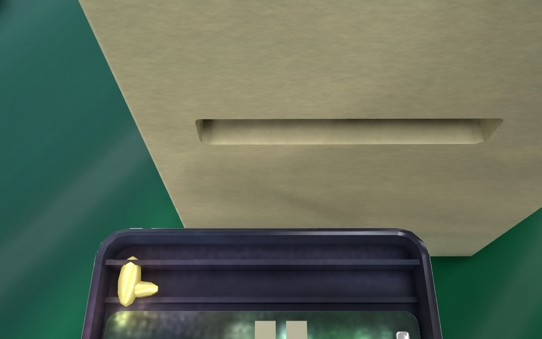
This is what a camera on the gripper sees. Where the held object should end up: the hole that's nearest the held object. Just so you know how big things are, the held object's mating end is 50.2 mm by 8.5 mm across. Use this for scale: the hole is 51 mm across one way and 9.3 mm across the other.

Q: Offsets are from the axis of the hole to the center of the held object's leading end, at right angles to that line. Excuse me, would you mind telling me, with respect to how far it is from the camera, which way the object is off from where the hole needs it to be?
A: Too far from the camera
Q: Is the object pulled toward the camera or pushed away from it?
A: pushed
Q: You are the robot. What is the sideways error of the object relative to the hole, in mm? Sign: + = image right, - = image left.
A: -14.4 mm
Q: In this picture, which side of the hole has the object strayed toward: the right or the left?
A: It has strayed toward the left.
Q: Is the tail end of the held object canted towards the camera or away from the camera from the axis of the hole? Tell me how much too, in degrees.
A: towards, 3 deg
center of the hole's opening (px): [346, 132]
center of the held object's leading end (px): [262, 235]
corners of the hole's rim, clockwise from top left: [194, 119], [505, 118], [484, 143], [200, 144]
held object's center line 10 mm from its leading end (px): [262, 298]
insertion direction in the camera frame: [0.00, -0.90, 0.44]
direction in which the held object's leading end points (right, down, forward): [0.00, -0.87, 0.49]
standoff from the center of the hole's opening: 17.6 mm
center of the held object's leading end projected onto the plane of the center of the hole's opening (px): [262, 137]
